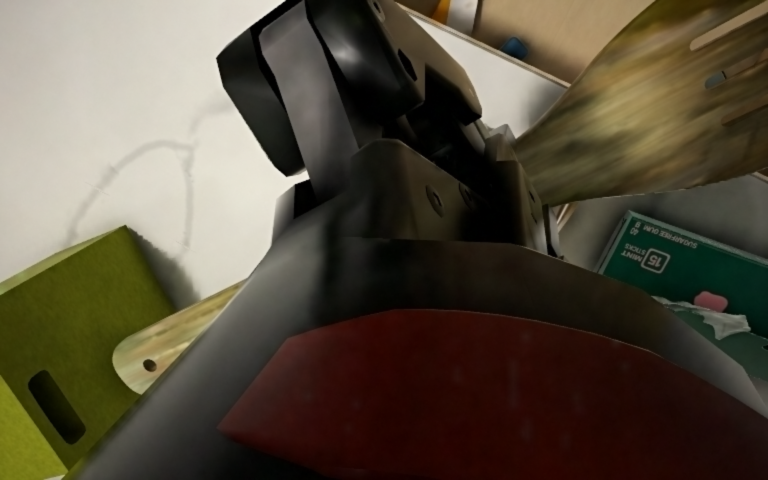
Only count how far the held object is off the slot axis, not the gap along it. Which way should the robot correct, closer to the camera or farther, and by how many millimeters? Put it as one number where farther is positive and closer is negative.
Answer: -21 mm
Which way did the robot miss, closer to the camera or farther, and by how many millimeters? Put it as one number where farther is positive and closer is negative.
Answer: +21 mm
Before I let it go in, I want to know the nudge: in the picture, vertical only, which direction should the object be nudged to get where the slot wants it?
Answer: Down
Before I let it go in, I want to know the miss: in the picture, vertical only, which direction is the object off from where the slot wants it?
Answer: Up
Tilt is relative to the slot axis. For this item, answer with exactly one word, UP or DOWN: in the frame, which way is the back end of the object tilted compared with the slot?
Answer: UP
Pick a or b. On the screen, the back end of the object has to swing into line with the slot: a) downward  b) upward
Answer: a
